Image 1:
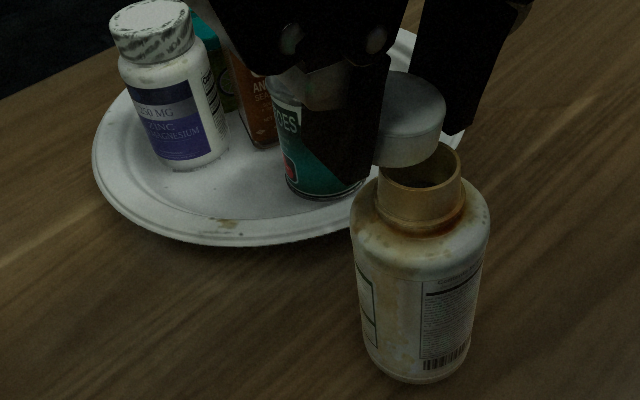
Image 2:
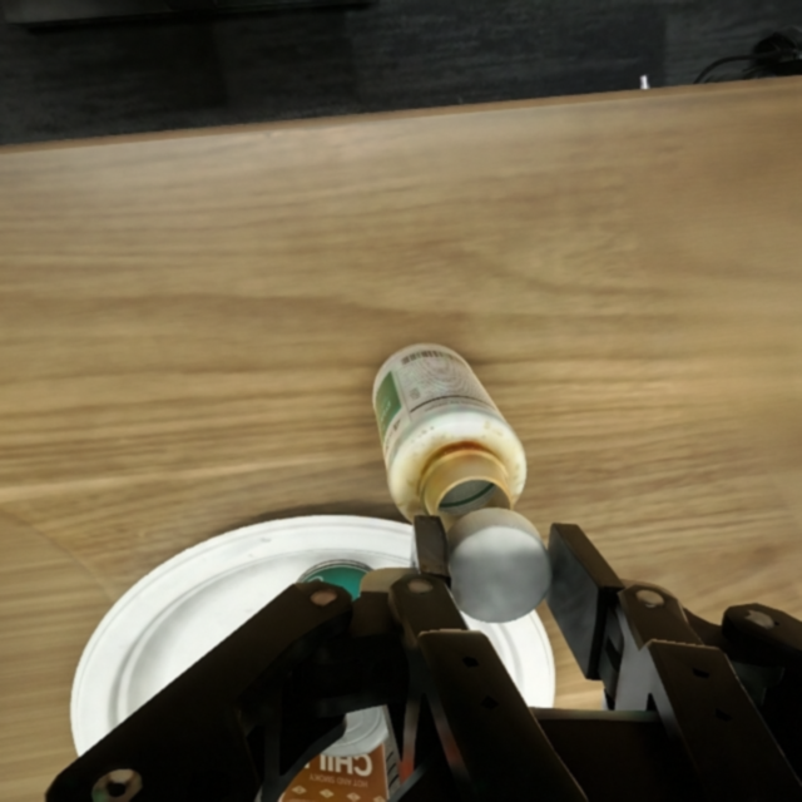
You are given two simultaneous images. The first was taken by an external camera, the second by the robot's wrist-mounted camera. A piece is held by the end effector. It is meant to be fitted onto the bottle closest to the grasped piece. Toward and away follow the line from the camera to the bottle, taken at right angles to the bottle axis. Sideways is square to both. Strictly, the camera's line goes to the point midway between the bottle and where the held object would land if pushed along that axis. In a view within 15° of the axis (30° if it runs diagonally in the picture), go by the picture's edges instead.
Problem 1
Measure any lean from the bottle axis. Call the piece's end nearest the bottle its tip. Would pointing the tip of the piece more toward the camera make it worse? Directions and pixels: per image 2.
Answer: No
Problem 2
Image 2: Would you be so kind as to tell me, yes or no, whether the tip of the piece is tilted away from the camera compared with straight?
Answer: Yes
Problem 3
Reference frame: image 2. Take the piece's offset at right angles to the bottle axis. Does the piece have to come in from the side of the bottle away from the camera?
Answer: Yes
